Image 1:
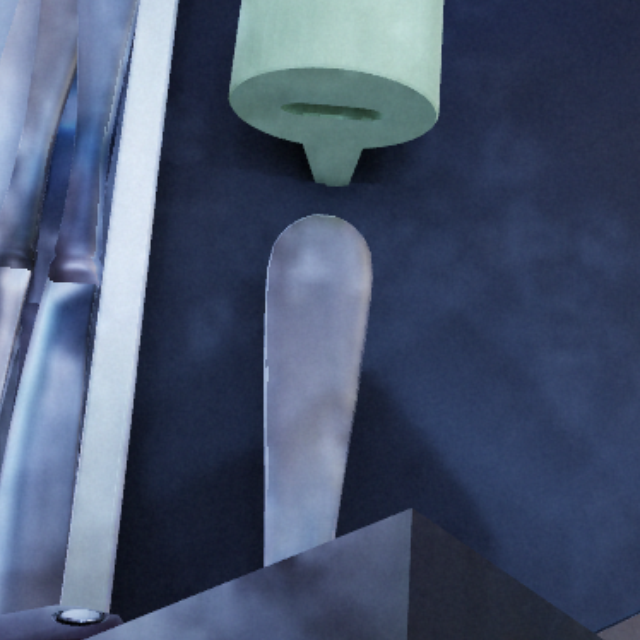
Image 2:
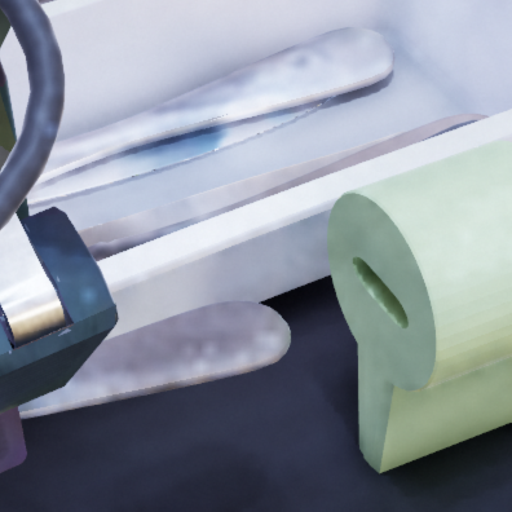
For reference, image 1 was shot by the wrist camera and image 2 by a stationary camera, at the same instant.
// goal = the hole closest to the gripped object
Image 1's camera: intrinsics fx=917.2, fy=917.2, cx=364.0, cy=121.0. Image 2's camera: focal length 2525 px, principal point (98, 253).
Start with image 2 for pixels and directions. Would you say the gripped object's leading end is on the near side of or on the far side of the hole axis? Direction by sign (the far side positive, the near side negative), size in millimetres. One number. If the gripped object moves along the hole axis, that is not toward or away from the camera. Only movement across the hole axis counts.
-1
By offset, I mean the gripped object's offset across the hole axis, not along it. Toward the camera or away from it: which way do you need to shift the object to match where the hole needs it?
Away
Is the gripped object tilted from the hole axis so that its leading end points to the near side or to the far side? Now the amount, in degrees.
5° to the far side
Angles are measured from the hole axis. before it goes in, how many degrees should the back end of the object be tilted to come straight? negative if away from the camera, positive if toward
-5°
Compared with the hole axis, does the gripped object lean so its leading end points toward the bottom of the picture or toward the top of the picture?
down
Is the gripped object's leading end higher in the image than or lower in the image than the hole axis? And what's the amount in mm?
1 mm higher
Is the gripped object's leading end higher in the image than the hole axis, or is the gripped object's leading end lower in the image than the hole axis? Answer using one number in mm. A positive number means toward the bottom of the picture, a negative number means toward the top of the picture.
-1
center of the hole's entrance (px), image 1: (333, 112)
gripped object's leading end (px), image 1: (324, 215)
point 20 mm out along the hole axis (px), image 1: (325, 199)
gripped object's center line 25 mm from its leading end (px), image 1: (314, 334)
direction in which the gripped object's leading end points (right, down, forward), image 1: [0.05, -0.88, 0.47]
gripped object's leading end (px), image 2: (284, 322)
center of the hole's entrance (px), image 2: (380, 292)
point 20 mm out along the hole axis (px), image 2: (299, 321)
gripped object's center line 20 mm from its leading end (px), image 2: (202, 345)
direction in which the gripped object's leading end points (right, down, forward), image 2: [0.89, -0.23, 0.40]
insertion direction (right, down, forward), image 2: [0.89, -0.31, 0.33]
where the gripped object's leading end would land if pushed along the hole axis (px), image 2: (380, 287)
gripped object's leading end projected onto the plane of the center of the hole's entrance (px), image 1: (334, 109)
